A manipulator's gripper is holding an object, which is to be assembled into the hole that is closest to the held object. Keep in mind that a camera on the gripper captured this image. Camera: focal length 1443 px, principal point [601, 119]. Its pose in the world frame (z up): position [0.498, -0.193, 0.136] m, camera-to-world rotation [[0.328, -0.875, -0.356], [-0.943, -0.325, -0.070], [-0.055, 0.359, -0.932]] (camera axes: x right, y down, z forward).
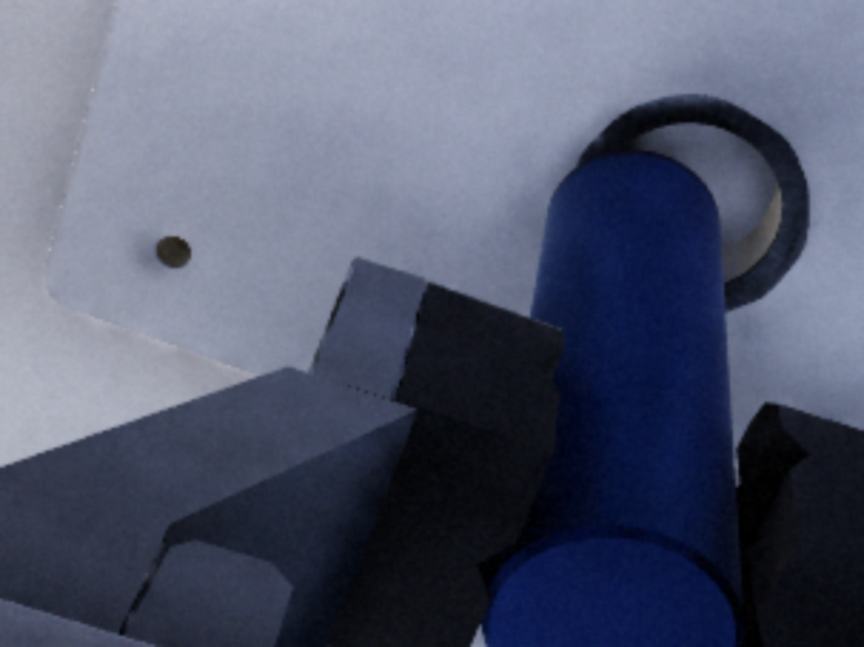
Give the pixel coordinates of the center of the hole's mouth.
[689, 209]
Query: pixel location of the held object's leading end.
[633, 224]
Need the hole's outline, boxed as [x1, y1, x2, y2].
[596, 123, 781, 292]
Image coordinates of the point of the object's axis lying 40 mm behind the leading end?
[617, 528]
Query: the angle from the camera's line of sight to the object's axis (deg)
30 degrees
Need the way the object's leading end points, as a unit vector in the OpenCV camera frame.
[0.04, -0.43, 0.90]
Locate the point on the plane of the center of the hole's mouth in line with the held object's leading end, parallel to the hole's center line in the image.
[634, 208]
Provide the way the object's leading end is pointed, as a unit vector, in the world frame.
[0.07, 0.03, -1.00]
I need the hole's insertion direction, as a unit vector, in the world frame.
[0.00, 0.00, -1.00]
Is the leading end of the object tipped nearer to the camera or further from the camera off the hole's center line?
nearer
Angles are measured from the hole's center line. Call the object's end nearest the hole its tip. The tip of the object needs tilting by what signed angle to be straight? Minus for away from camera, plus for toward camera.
-4°
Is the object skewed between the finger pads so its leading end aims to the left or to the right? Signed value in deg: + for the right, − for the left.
0
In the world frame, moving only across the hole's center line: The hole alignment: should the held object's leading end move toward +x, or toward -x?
+x
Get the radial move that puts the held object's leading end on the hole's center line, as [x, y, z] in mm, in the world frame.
[1.6, -4.8, 0.0]
